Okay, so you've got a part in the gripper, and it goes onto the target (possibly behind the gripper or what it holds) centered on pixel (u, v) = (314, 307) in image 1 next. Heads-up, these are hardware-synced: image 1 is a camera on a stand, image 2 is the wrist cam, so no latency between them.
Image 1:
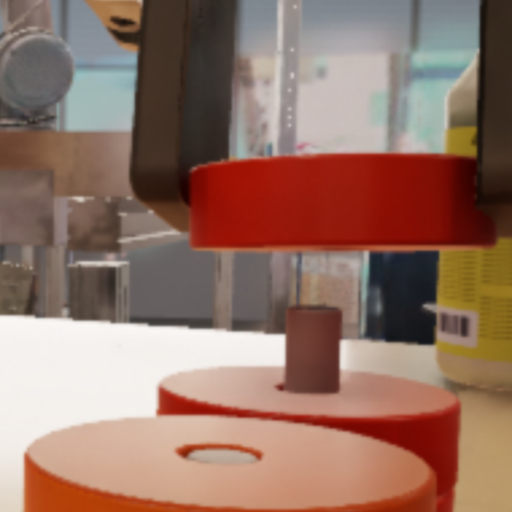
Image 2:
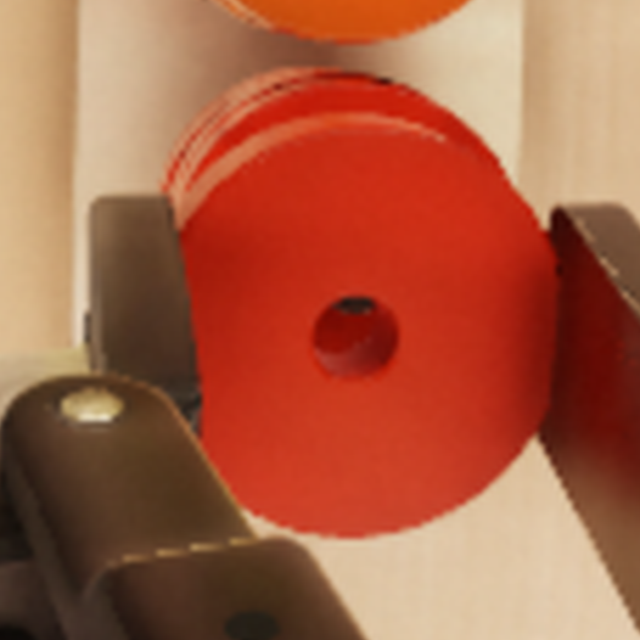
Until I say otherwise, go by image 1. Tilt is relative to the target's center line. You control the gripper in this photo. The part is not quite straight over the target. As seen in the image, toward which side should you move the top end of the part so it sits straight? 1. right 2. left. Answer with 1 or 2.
1

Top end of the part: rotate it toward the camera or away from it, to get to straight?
Toward

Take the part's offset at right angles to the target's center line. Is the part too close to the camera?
No.

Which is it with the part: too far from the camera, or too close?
Too far from the camera, 1.7 mm.

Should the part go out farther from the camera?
No

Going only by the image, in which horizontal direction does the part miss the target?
Rightward

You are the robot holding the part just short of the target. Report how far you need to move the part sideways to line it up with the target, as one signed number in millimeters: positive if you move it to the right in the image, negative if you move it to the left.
-2.6 mm

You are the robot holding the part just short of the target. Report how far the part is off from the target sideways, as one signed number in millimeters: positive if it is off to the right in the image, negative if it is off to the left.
+2.6 mm
